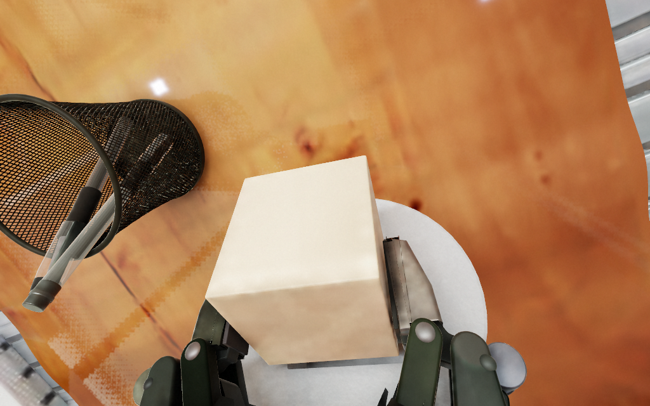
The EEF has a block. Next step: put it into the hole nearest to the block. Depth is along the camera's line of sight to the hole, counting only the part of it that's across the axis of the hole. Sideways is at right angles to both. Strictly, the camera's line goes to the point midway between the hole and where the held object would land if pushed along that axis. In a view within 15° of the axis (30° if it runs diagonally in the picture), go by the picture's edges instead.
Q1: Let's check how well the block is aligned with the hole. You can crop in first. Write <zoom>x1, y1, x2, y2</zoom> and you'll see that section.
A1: <zoom>180, 86, 500, 406</zoom>
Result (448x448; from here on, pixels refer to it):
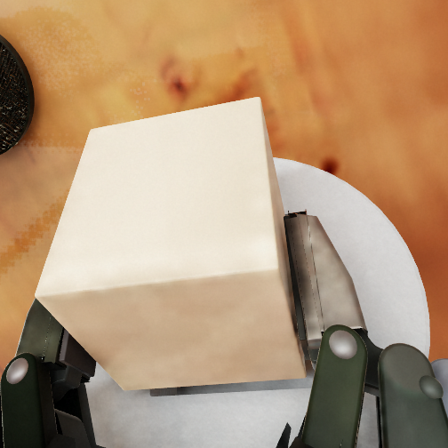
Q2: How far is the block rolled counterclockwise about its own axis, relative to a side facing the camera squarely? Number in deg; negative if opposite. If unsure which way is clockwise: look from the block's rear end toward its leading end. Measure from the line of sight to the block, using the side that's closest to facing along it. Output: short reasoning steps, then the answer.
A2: Across its leading end, its midline runs from [136, 301] to [294, 284]
Square to the camera, that would run from [138, 329] to [284, 258]
So it's rolled about 22° clockwise
Answer: -22
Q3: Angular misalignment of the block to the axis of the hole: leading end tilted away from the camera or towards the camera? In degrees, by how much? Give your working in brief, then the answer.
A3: If it were straight, the block would be seen about 25° from end-on
It's seen about 34° from end-on
Its rear end leans 34 - 25 = 9° away from the camera, so its leading end points towards the camera
Answer: Towards, 9 degrees
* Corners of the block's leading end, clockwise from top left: [147, 233], [285, 214], [307, 378], [123, 391]
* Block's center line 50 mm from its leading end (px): [171, 202]
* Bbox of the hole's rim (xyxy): [149, 212, 328, 397]
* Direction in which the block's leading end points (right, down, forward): [0.25, 0.71, 0.66]
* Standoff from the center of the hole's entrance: 9.7 mm
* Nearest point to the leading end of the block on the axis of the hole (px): [226, 286]
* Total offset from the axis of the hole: 5.4 mm
